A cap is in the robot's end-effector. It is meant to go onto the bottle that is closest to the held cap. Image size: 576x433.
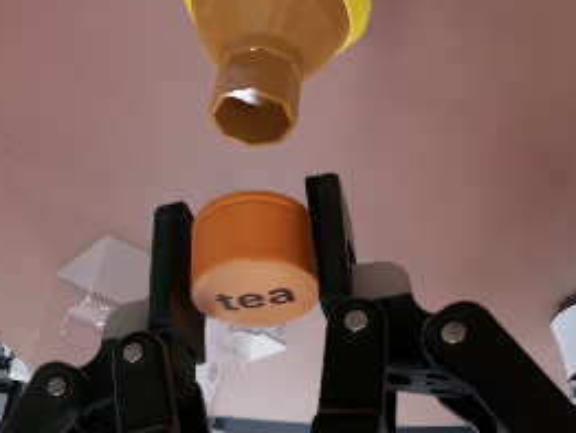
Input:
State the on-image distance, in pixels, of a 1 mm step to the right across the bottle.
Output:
3.5

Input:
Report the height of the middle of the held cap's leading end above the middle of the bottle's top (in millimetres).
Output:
35.7

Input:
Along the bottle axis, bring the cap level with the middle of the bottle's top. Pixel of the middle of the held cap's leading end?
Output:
(268, 123)

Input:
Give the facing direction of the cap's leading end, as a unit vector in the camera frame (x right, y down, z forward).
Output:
[-0.08, -0.63, 0.77]

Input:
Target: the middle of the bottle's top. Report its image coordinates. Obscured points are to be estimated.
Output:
(252, 119)

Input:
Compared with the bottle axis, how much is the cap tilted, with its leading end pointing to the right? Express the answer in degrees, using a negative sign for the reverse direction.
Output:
-7.3

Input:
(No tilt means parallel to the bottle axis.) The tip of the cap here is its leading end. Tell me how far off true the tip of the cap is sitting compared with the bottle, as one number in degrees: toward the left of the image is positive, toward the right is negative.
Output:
7.3°

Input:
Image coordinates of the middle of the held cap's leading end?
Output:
(253, 227)

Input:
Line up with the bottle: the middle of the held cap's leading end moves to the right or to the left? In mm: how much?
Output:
4.7 mm left

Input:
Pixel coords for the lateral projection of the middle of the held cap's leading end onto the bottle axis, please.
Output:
(235, 224)

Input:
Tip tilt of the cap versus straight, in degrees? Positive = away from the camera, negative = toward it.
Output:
+6.7°

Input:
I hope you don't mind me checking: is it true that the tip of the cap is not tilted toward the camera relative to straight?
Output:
Yes
